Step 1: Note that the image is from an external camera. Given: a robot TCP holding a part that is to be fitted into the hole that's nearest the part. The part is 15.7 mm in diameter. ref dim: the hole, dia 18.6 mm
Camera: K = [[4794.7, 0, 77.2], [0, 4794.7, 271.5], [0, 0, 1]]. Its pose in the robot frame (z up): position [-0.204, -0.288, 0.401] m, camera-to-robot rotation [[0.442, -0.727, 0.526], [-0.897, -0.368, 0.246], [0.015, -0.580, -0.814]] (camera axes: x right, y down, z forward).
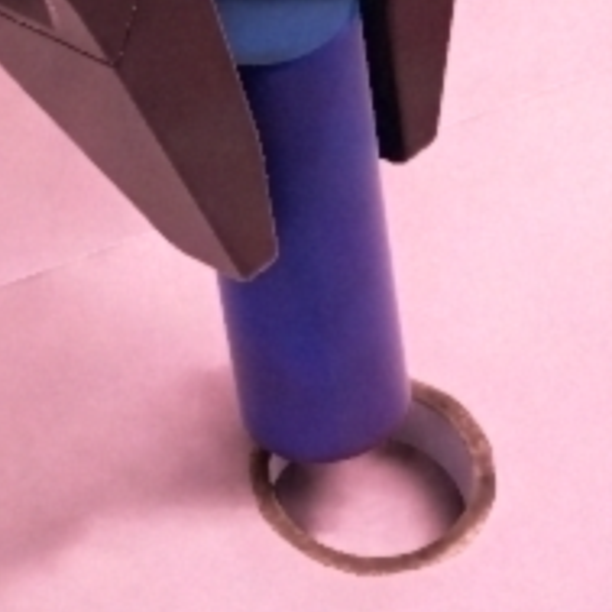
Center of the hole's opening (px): (371, 471)
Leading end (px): (325, 403)
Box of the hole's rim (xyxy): [269, 387, 473, 557]
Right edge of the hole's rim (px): (474, 482)
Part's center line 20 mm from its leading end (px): (301, 249)
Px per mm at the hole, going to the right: 11.0
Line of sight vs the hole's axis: 33.4 deg
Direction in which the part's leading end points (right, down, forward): [0.14, 0.70, 0.70]
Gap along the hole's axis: 3 mm
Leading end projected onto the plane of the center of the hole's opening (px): (323, 423)
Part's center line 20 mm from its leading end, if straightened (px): (338, 276)

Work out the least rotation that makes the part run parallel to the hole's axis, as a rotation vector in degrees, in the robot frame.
[12, -4, 0]

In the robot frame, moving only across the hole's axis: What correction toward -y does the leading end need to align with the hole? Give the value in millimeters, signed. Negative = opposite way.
+6

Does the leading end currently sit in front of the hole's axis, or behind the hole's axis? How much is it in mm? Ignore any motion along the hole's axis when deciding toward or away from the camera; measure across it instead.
5 mm behind

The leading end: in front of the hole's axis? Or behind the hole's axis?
Behind

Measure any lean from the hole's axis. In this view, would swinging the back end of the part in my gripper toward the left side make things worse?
Yes

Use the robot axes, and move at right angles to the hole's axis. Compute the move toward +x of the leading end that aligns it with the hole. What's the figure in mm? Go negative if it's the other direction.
-3

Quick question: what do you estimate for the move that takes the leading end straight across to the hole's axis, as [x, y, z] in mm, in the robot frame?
[-2.7, -6.2, 0.0]

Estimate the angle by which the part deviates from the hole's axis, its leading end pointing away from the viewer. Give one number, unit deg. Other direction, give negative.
-8.3

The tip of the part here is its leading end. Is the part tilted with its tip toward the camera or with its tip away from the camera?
It's tilted 8.3° with its tip toward the camera.

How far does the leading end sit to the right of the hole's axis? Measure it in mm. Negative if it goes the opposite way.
-5

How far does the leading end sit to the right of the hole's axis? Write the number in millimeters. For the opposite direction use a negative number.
-5
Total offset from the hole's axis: 7 mm
